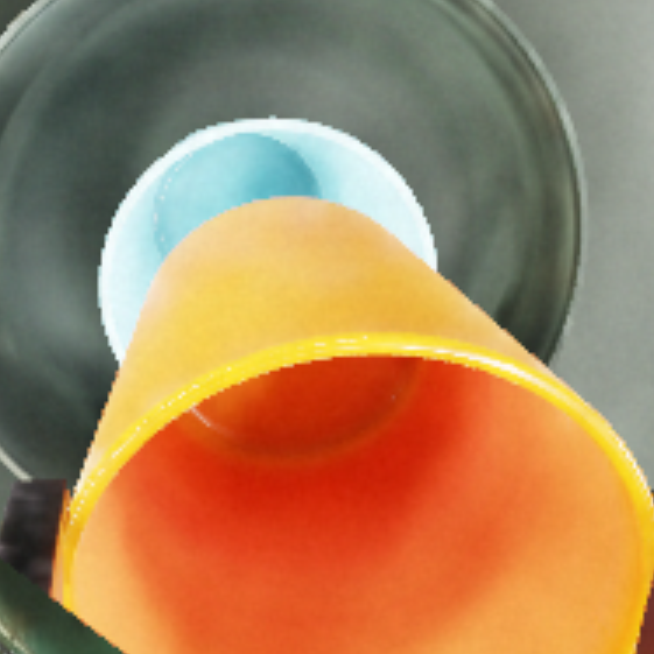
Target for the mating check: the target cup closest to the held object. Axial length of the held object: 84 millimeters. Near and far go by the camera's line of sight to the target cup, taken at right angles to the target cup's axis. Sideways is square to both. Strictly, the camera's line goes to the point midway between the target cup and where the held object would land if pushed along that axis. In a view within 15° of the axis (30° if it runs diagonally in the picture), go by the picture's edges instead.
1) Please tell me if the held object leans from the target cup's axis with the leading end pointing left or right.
right
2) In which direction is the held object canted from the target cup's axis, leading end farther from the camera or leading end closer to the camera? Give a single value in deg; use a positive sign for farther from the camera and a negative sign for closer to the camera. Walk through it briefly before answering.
Leading end at (285, 330)
50 mm back along its center line: (321, 471)
If it were straight, that would be at (327, 429)
The difference has a component of 37.5 px farther from the camera
At about 6.09 px/mm, that's 37.5 / 6.09 = 6.2 mm
Its tail end leans asin(6.2 / 50) = 7° that way, so its leading end points closer to the camera
Answer: -7
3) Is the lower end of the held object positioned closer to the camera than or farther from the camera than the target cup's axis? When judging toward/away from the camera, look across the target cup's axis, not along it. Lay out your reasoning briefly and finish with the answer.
Leading end at (285, 330), target cup at (268, 289)
Gap along the axis ≈ 50.3 mm
Pushed straight in, it lands at (257, 265)
Its miss has a component of 26.6 px closer to the camera
Scale that way ≈ 4.18 px/mm
Offset = 26.6 / 4.18 = 6.4 mm
Answer: closer
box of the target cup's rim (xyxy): [110, 130, 427, 436]
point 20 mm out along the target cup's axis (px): (279, 314)
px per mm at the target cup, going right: 4.4
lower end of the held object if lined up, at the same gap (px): (298, 359)
